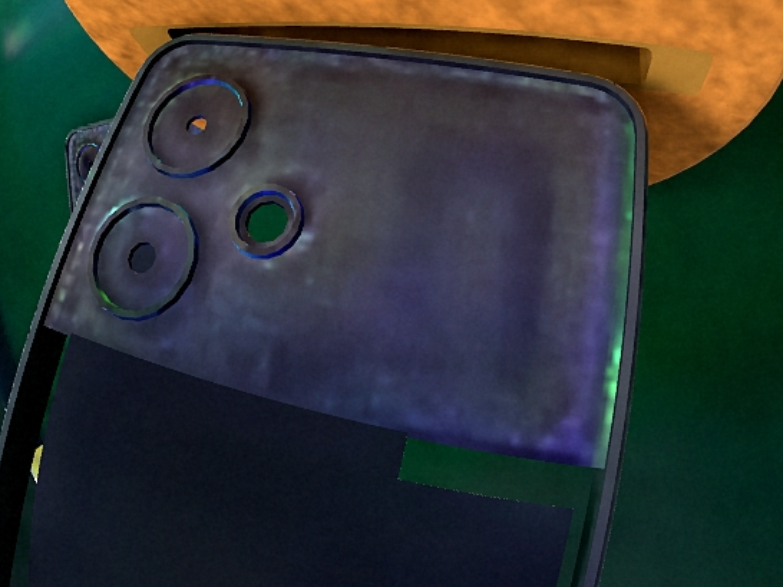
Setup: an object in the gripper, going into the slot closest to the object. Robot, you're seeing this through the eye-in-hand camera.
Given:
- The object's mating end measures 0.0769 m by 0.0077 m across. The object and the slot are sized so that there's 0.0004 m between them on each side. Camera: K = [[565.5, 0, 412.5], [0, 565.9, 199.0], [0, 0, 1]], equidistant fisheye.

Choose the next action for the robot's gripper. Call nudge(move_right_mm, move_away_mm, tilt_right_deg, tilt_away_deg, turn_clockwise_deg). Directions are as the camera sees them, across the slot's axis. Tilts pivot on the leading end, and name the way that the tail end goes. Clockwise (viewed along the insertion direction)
nudge(0.0, 0.4, 1, 0, -4)
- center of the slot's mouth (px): (384, 45)
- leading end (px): (381, 57)
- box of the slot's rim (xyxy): [164, 29, 654, 85]
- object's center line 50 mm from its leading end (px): (285, 406)
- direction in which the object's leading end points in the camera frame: [0.21, -0.90, 0.38]
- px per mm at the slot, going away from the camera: 4.0
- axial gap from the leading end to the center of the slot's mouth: 3 mm
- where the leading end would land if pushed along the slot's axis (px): (385, 44)
